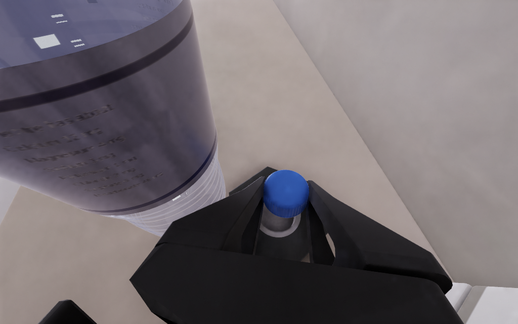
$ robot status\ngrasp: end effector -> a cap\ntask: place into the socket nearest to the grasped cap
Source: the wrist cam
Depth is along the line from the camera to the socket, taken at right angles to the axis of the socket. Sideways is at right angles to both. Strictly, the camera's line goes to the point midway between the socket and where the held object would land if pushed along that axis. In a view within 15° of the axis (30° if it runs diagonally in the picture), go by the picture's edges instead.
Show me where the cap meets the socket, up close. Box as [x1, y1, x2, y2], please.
[230, 160, 330, 260]
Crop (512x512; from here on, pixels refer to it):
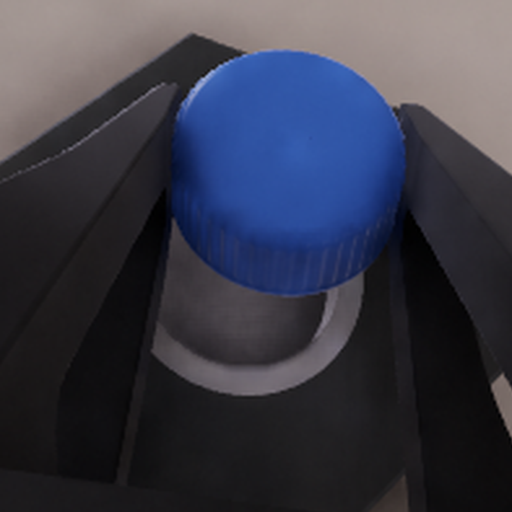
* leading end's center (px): [281, 189]
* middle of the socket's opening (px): [240, 262]
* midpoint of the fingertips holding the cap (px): [285, 132]
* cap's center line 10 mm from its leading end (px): [286, 150]
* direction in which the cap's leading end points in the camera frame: [0.05, 0.63, 0.77]
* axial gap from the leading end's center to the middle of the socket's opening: 0.0220 m
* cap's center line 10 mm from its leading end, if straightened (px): [297, 160]
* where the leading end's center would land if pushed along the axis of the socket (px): [253, 240]
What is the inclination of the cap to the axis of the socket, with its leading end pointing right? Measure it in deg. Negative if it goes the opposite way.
10.0
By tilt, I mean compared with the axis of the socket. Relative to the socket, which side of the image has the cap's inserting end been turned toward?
Right
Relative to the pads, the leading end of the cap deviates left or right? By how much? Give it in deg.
0.0°
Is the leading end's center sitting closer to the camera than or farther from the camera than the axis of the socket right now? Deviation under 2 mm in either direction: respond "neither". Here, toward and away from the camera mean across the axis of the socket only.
farther
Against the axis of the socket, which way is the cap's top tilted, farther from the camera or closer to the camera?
farther
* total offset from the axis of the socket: 0.0041 m
